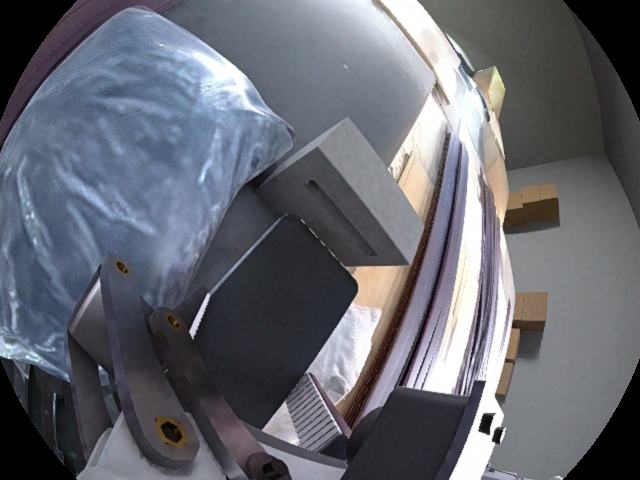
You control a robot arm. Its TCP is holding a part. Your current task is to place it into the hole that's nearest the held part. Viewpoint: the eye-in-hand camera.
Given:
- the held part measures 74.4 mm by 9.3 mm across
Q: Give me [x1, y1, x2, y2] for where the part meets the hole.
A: [120, 90, 460, 430]
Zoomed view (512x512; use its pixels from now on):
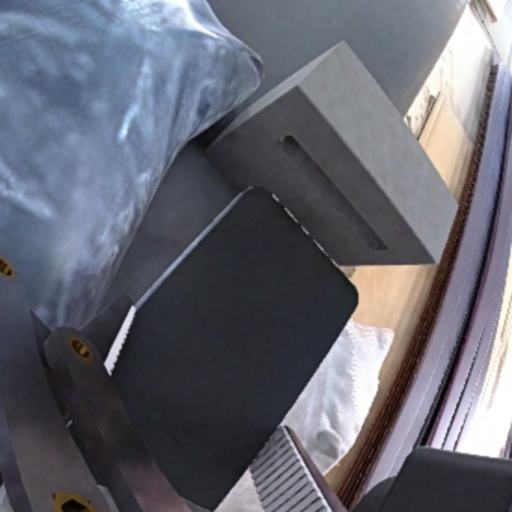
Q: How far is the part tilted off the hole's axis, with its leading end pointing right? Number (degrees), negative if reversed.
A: 5
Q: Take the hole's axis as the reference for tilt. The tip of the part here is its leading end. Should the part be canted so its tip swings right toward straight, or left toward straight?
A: Left
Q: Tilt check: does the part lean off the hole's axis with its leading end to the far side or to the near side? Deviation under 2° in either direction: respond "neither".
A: Far side
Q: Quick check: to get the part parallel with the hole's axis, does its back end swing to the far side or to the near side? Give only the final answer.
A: Far side
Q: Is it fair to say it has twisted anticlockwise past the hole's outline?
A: Yes
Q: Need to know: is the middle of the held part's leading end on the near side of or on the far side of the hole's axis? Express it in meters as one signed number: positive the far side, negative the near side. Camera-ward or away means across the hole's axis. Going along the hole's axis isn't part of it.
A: 0.0043
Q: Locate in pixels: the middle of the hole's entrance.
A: (336, 198)
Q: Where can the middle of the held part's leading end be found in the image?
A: (310, 242)
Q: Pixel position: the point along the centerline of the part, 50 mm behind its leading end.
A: (242, 330)
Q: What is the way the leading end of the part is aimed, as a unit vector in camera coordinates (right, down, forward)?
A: [0.54, -0.67, 0.51]
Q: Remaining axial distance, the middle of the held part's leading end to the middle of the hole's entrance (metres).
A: 0.0240 m
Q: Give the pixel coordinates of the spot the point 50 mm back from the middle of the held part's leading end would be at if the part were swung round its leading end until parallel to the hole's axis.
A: (250, 337)
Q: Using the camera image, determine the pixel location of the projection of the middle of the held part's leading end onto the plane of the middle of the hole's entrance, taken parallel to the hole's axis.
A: (334, 203)
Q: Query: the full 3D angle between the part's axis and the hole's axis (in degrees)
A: 6°
